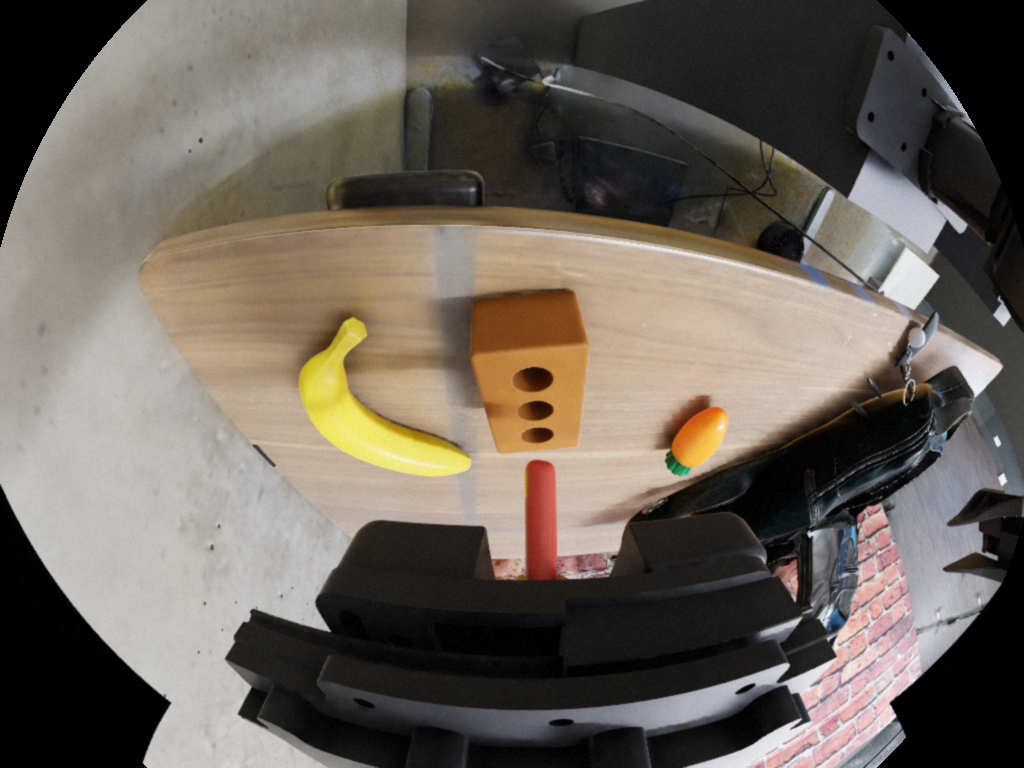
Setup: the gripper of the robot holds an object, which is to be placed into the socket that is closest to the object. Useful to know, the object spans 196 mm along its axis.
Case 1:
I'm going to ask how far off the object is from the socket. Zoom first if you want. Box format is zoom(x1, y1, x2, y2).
zoom(380, 360, 660, 640)
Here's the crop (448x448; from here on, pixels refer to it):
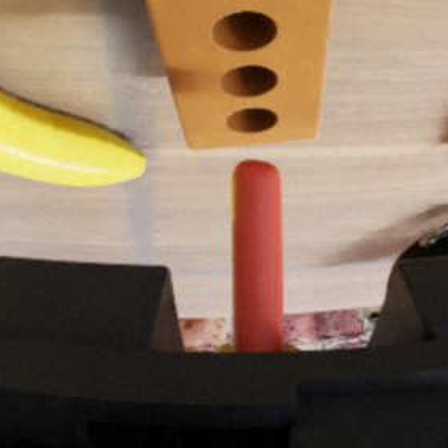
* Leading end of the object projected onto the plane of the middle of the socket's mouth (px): (247, 75)
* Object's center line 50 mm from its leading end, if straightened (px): (269, 325)
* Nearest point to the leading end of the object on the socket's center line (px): (256, 169)
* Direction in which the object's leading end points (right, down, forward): [0.09, -0.78, 0.62]
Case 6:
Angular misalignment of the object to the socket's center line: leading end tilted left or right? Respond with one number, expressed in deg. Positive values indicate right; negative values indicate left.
8
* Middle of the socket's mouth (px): (248, 82)
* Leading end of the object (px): (255, 163)
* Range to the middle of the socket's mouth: 20.0 cm
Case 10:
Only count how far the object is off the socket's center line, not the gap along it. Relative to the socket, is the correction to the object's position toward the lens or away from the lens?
Away from the lens
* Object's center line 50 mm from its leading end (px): (243, 325)
